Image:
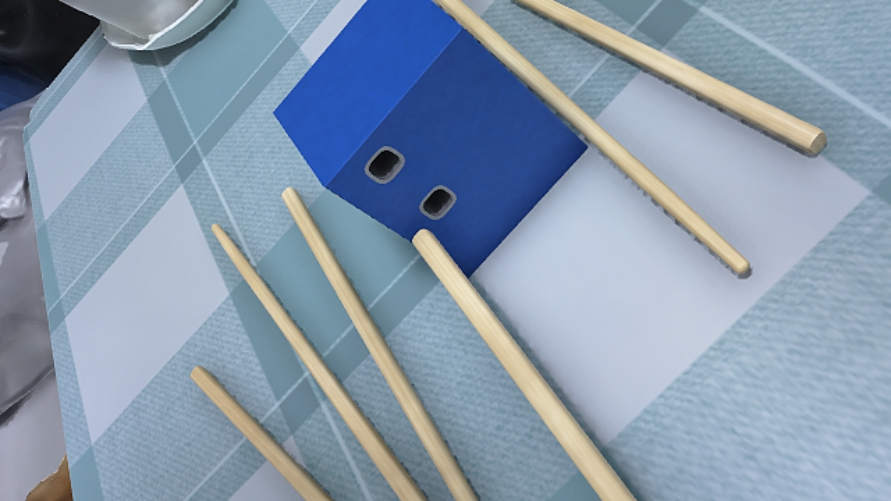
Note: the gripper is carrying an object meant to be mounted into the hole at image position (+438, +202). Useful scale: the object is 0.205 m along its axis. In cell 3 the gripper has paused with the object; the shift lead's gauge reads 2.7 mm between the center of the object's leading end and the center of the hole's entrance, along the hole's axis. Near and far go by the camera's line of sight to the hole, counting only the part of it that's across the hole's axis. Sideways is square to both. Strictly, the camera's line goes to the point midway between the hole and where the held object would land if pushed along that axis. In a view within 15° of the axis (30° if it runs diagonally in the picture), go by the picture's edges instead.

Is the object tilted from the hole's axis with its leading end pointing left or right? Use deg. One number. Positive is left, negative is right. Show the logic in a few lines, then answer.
Leading end at (421, 237)
50 mm back along its center line: (518, 366)
If it were straight, that would be at (519, 363)
The difference has a component of 2.6 px left
At about 4.62 px/mm, that's 2.6 / 4.62 = 0.6 mm
Its back end leans asin(0.6 / 50) = 1° that way, so its leading end points right
=> -1
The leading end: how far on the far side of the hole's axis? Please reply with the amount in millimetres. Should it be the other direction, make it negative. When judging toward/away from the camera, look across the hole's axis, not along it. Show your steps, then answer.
Leading end at (421, 237), hole at (438, 202)
Gap along the axis ≈ 2.7 mm
Pushed straight in, it lands at (417, 231)
Its miss has a component of 9.4 px to the far side
Scale that way ≈ 2.88 px/mm
Offset = 9.4 / 2.88 = 3.3 mm
=> +3.3
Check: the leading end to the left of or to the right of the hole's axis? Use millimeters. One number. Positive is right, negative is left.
-8.7
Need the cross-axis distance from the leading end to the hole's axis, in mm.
9.3
